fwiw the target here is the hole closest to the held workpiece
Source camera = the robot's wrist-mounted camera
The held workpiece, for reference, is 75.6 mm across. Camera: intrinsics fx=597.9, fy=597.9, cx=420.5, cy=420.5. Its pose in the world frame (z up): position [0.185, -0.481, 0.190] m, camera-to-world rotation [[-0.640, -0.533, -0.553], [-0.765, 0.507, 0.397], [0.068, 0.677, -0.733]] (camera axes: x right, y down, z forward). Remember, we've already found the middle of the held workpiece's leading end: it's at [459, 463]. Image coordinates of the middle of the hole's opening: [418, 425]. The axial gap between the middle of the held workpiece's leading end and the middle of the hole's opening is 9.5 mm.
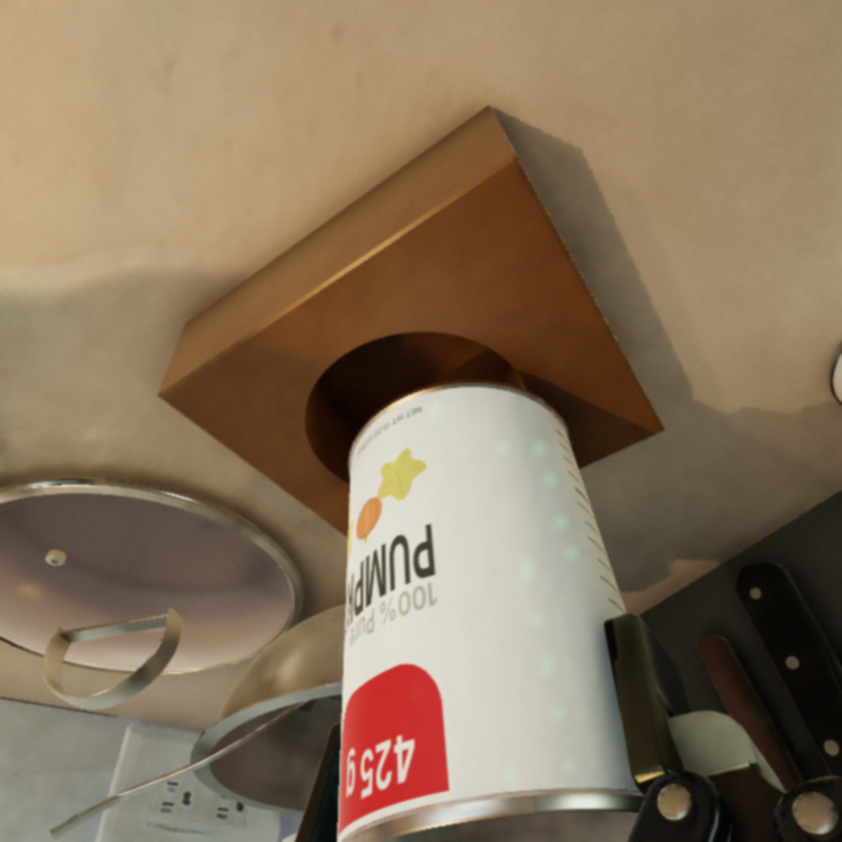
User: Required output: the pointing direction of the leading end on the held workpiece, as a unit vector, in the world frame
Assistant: [0.01, -0.02, -1.00]
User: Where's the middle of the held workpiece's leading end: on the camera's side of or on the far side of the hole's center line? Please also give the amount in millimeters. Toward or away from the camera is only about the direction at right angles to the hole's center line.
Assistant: Far side, 11.3 mm
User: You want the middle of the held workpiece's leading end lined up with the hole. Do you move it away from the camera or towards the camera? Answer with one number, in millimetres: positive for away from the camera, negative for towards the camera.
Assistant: -11.3
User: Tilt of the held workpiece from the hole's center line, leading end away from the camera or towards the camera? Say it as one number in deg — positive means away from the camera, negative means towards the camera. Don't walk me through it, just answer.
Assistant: -1
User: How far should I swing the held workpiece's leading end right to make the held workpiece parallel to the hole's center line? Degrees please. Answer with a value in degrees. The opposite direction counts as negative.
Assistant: -1
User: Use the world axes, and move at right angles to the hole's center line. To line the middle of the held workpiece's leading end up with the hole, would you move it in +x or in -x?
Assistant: +x
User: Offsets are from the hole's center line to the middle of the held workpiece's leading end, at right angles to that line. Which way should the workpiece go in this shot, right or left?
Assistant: It should go left.
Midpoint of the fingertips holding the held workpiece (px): [491, 668]
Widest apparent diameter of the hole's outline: 225 px
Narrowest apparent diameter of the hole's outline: 165 px
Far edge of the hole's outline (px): [429, 496]
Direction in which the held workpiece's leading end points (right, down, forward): [-0.06, -0.69, 0.72]
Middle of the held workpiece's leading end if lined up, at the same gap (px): [420, 445]
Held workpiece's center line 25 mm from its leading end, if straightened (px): [469, 521]
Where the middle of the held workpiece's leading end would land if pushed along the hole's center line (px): [456, 443]
